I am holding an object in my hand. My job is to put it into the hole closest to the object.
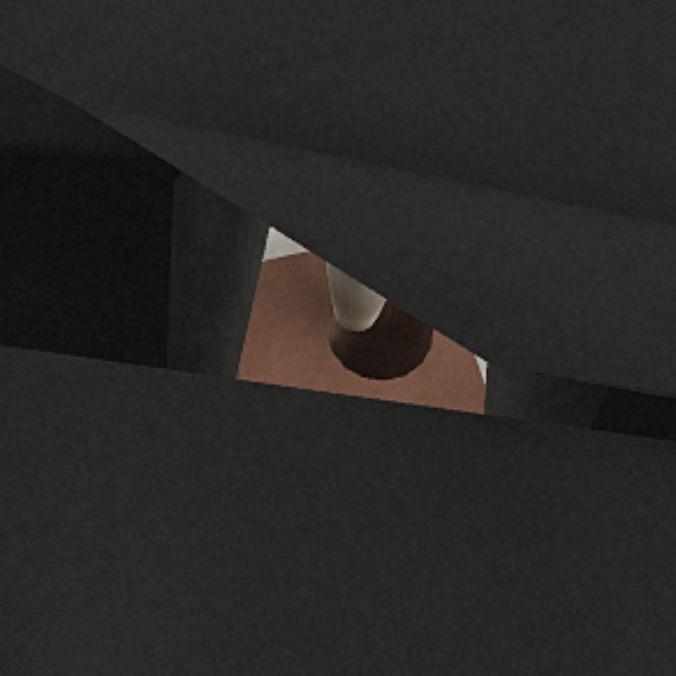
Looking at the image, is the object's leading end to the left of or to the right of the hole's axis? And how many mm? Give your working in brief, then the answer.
Leading end at (355, 313), hole at (380, 330)
Gap along the axis ≈ 3.2 mm
Pushed straight in, it lands at (353, 325)
Its miss has a component of 27.0 px to the left
Scale that way ≈ 8.28 px/mm
Offset = 27.0 / 8.28 = 3.3 mm
Answer: Left, 3.3 mm
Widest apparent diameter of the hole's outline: 108 px
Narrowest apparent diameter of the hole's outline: 97 px
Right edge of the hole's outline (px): (433, 339)
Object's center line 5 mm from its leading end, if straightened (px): (358, 292)
